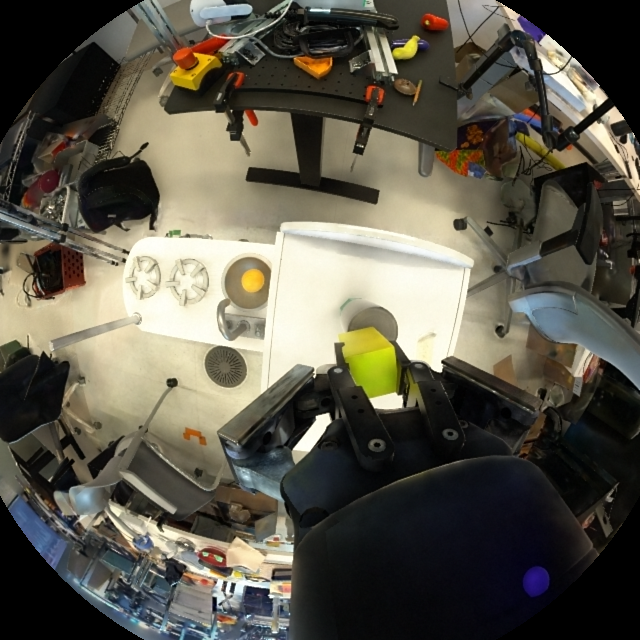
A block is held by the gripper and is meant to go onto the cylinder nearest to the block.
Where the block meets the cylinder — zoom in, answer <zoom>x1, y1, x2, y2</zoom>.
<zoom>300, 260, 460, 420</zoom>
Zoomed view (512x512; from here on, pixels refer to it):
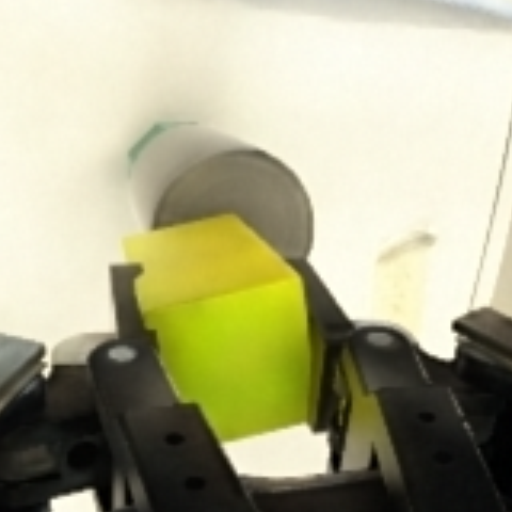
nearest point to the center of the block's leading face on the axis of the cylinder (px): (239, 238)
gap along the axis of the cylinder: 4 mm
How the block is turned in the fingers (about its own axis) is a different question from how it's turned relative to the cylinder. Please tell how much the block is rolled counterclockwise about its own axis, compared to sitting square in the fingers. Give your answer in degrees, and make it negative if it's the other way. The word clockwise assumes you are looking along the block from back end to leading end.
10.6
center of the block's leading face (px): (187, 280)
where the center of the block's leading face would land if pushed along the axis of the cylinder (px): (185, 276)
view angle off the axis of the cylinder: 19.7°
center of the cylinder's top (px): (236, 235)
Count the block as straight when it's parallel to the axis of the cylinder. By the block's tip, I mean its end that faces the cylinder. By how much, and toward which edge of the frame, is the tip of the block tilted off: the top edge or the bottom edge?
2.1° toward the bottom edge
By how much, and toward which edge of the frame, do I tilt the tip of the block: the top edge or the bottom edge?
2.1° toward the top edge
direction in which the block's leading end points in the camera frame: [0.00, -0.16, 0.99]
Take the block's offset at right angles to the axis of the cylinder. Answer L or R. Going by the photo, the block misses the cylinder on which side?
L
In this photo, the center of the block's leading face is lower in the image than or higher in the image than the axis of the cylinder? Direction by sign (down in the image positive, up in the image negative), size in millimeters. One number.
11
